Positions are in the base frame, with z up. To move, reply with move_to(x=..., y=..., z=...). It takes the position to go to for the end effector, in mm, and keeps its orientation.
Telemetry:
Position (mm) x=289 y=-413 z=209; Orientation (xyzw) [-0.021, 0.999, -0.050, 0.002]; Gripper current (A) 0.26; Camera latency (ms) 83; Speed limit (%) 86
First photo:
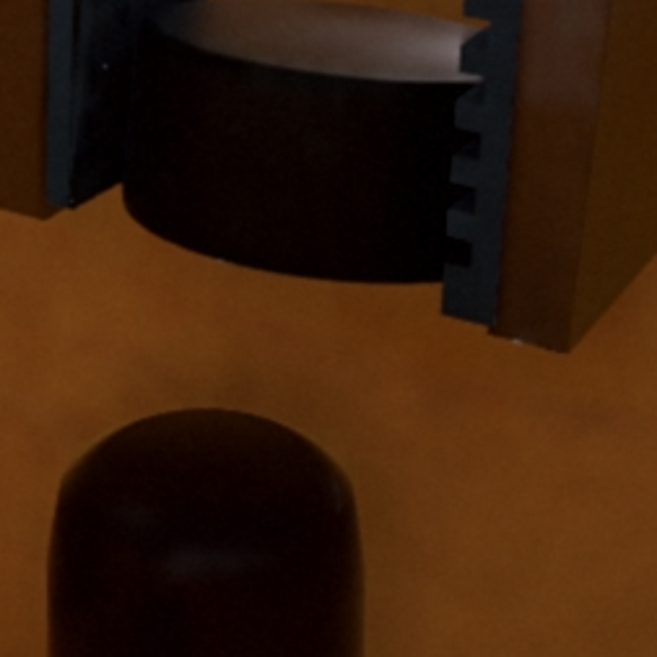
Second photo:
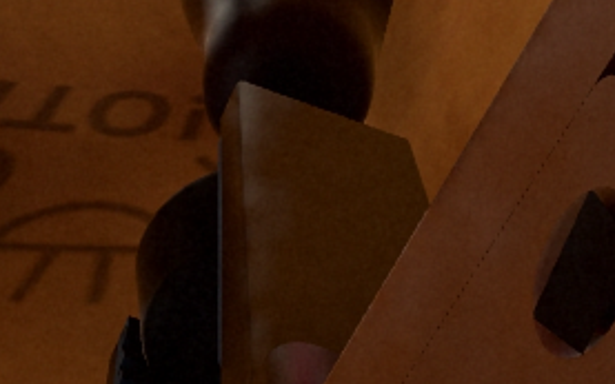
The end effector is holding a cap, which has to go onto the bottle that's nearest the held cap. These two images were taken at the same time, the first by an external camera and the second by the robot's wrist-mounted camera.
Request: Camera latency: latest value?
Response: 83 ms
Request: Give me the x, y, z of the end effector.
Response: x=289 y=-413 z=209
